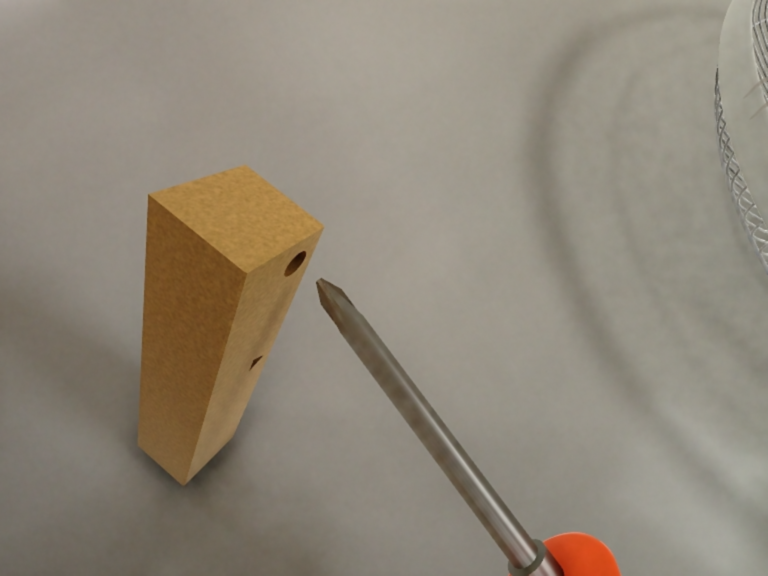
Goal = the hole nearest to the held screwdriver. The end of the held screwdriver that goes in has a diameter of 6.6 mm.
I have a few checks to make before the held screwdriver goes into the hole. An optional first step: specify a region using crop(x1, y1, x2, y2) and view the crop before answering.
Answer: crop(260, 210, 440, 390)
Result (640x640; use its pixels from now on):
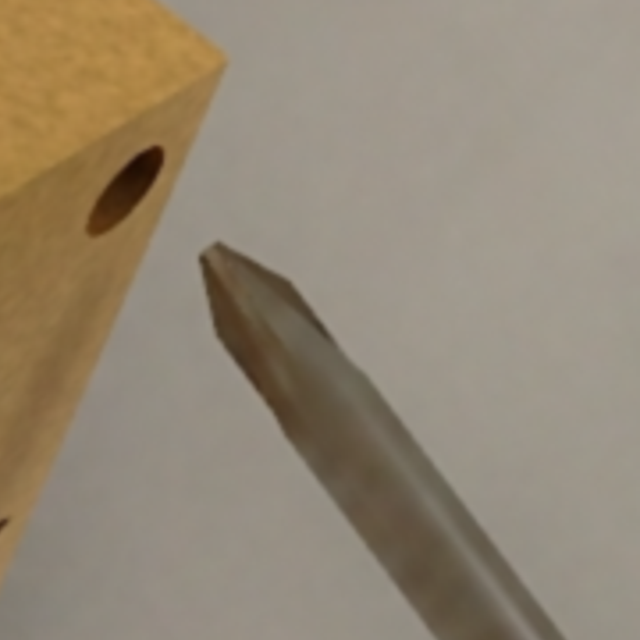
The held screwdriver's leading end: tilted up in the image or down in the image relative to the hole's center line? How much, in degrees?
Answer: Up, 15°
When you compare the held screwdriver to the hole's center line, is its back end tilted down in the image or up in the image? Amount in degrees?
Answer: Down, 15°
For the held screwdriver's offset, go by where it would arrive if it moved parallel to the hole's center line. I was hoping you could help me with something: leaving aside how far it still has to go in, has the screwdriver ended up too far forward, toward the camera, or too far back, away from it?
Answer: back
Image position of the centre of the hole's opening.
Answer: (126, 191)
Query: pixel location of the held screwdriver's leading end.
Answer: (209, 249)
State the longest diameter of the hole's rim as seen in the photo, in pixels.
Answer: 115 px
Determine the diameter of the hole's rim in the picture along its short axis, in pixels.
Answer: 36 px
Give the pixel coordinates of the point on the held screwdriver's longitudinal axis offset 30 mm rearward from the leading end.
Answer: (485, 618)
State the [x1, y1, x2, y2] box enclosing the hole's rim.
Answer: [86, 145, 164, 237]
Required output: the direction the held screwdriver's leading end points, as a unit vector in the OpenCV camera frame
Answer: [-0.61, -0.79, 0.11]
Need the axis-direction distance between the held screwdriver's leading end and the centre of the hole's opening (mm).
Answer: 6.2 mm
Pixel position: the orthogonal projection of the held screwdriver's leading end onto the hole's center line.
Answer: (199, 249)
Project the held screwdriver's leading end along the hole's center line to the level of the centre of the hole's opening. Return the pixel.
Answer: (137, 192)
